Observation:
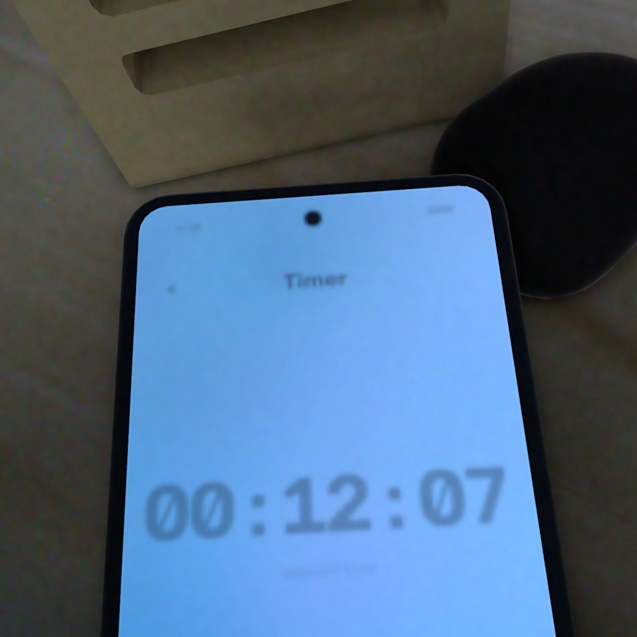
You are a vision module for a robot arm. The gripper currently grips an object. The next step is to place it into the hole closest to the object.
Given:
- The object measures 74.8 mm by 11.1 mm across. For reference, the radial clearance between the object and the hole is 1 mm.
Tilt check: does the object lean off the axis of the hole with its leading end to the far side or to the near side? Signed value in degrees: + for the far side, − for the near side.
-7

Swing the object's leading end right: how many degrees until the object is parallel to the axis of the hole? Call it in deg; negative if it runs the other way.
-6

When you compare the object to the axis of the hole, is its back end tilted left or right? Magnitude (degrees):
left, 6°

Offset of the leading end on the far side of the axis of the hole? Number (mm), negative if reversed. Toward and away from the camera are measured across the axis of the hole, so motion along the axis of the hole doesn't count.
0.5

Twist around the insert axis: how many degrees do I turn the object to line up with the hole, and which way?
5°, counterclockwise

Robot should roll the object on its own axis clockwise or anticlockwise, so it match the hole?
anticlockwise

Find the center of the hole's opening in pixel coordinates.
(286, 40)

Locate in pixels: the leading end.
(312, 194)

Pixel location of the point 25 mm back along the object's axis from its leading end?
(318, 308)

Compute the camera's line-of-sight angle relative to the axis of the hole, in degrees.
40°

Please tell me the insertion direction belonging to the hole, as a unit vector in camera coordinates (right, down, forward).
[-0.14, -0.87, 0.47]

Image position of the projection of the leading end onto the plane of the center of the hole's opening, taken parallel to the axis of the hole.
(285, 42)

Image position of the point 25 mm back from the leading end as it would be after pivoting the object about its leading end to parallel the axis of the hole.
(331, 299)
